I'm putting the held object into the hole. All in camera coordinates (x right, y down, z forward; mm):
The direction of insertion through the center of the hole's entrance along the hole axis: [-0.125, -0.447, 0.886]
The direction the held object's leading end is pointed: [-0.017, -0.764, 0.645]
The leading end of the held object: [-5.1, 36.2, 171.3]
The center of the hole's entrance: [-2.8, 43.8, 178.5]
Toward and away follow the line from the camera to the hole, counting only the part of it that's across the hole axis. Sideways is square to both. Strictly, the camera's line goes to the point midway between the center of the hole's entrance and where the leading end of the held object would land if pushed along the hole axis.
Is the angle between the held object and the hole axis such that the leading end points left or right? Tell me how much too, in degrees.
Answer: 8.2° right
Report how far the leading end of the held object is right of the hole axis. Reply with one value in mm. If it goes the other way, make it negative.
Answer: -1.5
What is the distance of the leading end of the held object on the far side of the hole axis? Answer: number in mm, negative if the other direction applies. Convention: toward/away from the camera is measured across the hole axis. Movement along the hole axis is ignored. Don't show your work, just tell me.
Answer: -10.3
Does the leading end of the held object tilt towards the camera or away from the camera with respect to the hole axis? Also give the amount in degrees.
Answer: 22.4° towards
